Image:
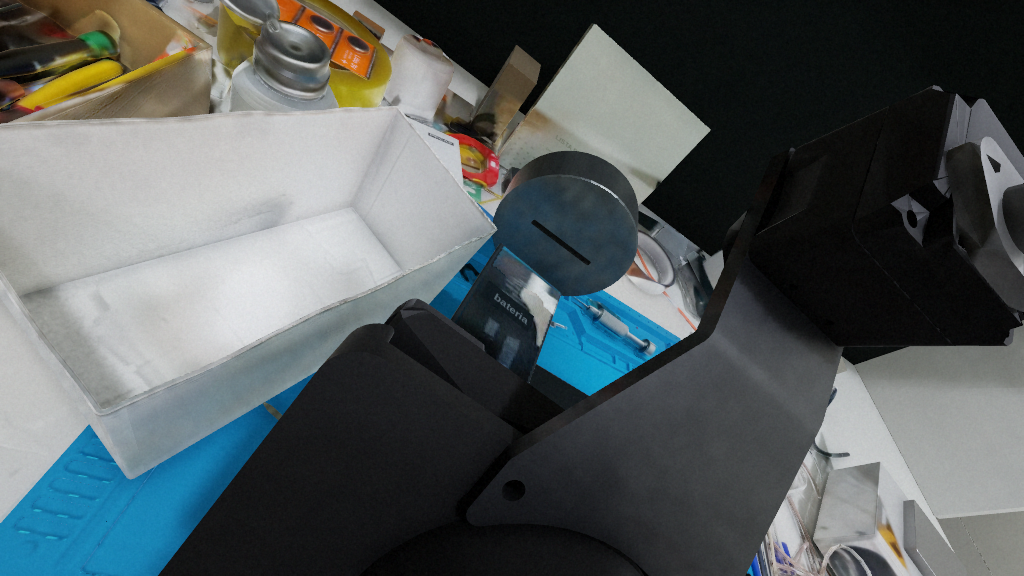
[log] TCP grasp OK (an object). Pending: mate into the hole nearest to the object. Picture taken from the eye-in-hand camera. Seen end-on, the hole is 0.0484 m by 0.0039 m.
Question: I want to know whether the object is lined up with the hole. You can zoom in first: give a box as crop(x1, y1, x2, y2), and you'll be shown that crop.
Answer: crop(410, 180, 690, 460)
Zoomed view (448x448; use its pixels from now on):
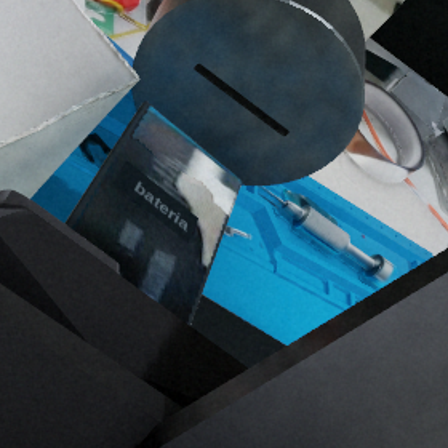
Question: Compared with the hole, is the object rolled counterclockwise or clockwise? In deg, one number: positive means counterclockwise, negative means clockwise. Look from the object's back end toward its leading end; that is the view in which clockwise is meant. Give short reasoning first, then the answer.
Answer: Across its leading end, its midline runs from (145, 102) to (239, 181)
Matched to the hole, that would run from (144, 103) to (240, 180)
So it's rolled about 1° clockwise
=> -1
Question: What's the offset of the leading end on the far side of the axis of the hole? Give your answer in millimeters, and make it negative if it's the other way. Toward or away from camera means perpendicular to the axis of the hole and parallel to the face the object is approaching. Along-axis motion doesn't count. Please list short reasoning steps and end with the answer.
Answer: Leading end at (193, 142), hole at (242, 100)
Gap along the axis ≈ 34.4 mm
Pushed straight in, it lands at (210, 89)
Its miss has a component of 2.1 px toward the camera
Scale that way ≈ 2.01 px/mm
Offset = 2.1 / 2.01 = 1.0 mm
=> -1.0
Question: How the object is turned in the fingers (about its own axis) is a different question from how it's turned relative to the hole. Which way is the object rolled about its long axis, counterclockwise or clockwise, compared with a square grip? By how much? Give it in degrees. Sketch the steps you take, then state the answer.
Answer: Across its leading end, its midline runs from (145, 102) to (239, 181)
Square in the fingers, that would run from (145, 102) to (239, 181)
So it's rolled about 0°
=> 0°
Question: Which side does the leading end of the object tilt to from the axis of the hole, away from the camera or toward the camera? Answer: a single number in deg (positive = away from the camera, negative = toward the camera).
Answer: +2
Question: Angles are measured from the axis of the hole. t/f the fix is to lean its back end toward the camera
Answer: false
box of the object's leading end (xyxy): [143, 99, 242, 183]
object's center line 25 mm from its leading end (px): (172, 185)
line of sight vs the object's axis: 40°
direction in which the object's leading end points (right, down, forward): [0.32, -0.61, 0.73]
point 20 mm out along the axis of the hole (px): (234, 131)
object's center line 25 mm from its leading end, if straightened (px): (178, 188)
